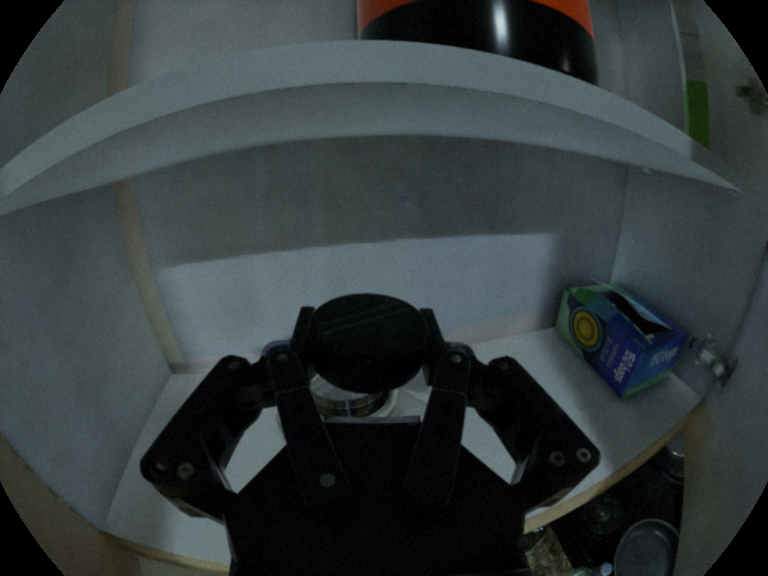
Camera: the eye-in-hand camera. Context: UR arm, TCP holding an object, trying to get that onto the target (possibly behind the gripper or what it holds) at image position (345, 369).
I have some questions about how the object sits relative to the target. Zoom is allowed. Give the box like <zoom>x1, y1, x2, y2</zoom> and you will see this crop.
<zoom>230, 220, 510, 500</zoom>
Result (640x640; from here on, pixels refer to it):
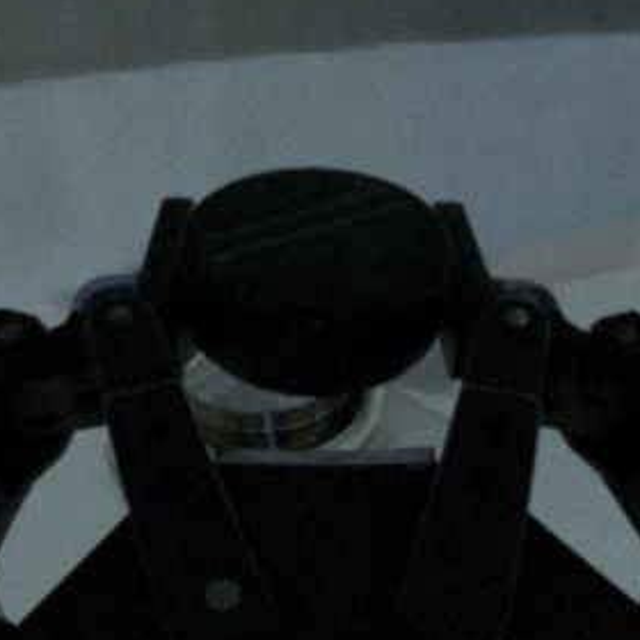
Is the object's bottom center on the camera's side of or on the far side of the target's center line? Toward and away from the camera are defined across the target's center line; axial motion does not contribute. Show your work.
Bottom at (313, 304), target at (263, 342)
Gap along the axis ≈ 14.5 mm
Pushed straight on, it lands at (317, 355)
Its miss has a component of 18.1 px towards the camera
Scale that way ≈ 2.8 px/mm
Offset = 18.1 / 2.8 = 6.5 mm
So: Camera's side
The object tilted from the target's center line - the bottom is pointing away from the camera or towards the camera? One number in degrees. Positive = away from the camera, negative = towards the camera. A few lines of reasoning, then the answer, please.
If it were straight, the object would be seen about 53° from end-on
It's seen about 50° from end-on
Its rear end leans 53 - 50 = 3° towards the camera, so its bottom points away from the camera
So: +3
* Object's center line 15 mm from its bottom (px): (315, 248)
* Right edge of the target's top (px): (367, 331)
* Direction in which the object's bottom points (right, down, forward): [-0.05, 0.89, 0.46]
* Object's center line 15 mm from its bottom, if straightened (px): (309, 246)
